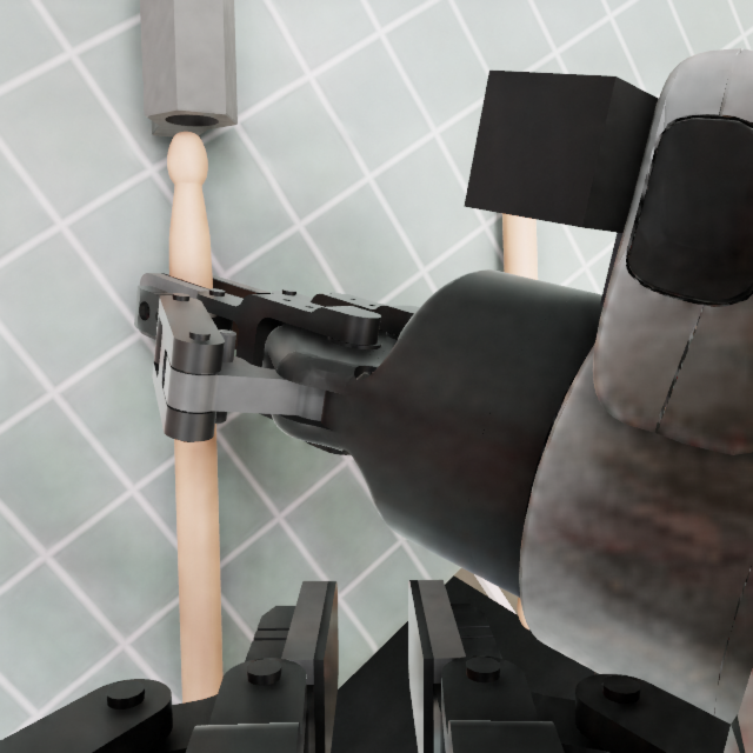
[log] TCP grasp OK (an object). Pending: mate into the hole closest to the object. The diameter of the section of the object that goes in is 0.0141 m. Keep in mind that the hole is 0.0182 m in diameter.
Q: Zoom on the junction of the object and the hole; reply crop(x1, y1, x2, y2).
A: crop(70, 70, 290, 290)
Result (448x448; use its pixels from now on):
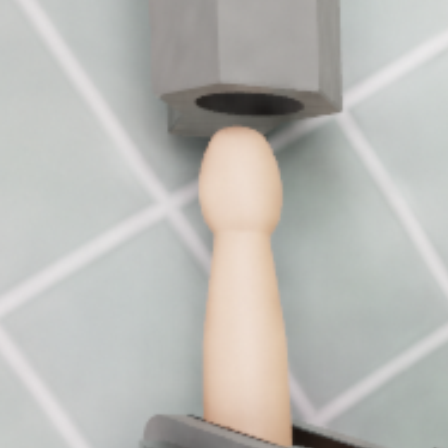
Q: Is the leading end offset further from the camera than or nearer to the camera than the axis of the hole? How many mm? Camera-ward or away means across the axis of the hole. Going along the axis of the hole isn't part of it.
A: Further, 2.3 mm
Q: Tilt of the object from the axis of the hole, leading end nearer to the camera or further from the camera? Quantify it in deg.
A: 0°
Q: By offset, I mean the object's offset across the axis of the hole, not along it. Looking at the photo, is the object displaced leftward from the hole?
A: Yes
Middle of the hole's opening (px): [250, 104]
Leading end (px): [238, 127]
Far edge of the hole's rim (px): [250, 115]
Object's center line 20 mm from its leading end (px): [242, 246]
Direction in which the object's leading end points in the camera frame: [0.00, -0.99, -0.11]
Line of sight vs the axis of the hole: 78°
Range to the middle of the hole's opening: 29.1 cm
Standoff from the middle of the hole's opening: 3.5 mm
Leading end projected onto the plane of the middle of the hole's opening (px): [238, 106]
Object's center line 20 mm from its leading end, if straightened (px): [242, 246]
